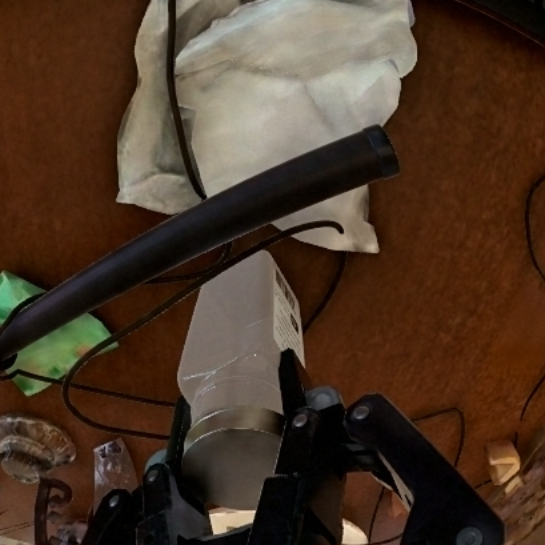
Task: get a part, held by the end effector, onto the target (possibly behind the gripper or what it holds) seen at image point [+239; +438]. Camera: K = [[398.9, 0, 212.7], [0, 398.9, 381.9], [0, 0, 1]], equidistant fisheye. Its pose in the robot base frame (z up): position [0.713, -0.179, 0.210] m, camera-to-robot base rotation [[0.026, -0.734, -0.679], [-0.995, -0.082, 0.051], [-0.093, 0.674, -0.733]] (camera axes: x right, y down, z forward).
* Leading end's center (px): [245, 452]
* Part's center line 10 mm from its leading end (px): [244, 473]
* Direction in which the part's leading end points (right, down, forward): [0.11, -0.59, 0.80]
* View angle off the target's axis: 51 deg
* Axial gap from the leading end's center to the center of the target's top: 4 mm
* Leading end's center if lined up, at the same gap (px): [238, 447]
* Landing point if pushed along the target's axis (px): [246, 444]
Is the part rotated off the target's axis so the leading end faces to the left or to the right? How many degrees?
Right, 1 deg
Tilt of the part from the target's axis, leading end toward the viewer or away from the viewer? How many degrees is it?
Away, 6 deg
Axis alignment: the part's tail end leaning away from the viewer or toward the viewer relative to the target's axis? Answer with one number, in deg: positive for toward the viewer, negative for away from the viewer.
6
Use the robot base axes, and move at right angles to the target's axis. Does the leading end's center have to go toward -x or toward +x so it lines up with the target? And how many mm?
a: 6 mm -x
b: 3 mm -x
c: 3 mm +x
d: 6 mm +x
c
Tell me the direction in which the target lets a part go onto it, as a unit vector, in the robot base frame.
[0.00, 0.00, -1.00]
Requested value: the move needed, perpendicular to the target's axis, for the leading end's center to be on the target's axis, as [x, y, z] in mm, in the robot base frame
[2.7, 2.7, 0.0]
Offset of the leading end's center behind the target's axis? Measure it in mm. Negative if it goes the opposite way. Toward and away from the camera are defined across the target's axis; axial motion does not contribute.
3
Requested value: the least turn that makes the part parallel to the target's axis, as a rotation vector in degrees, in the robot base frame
[1, -6, 0]
